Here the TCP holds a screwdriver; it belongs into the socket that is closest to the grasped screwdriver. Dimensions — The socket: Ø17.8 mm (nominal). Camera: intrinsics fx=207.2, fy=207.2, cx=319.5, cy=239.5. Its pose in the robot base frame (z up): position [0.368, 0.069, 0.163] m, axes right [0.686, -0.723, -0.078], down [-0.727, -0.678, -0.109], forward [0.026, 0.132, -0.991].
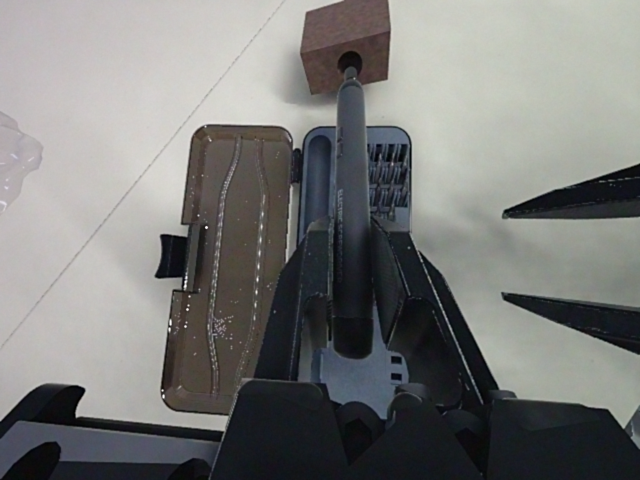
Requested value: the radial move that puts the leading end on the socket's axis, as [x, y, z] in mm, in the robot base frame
[-1.4, -0.8, -6.4]

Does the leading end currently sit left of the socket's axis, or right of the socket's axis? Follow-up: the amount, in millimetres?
right, 0.6 mm

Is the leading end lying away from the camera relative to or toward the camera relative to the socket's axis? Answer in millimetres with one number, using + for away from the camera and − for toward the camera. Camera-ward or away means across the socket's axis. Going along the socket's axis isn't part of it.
-6.5

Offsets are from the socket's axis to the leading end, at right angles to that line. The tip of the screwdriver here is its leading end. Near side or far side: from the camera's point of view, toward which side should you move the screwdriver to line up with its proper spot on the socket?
Far side

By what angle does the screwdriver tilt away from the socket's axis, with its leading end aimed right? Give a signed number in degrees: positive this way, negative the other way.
-1

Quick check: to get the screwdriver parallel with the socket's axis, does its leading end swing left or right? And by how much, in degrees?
right, 1°

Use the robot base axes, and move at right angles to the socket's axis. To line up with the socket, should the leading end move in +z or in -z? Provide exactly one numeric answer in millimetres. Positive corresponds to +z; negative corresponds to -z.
-6.4

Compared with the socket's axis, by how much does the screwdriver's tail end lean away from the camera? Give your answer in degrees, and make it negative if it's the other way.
0

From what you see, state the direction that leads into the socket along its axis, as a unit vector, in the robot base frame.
[0.73, 0.64, -0.24]

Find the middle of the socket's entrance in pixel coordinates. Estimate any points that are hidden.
(349, 66)

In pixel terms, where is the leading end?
(350, 72)

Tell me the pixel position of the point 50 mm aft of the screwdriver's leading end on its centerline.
(350, 133)

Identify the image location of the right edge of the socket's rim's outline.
(362, 65)

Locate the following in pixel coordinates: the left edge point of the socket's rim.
(336, 67)

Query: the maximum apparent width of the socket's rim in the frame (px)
30 px

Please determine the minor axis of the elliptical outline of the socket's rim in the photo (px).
25 px

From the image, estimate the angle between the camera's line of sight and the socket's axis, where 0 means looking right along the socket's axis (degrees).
30°

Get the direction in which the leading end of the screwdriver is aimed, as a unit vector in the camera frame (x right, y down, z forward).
[0.05, -0.94, 0.35]

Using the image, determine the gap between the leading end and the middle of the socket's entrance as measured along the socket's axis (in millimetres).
17.8 mm

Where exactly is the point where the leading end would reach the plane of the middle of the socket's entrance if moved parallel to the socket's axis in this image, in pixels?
(350, 55)
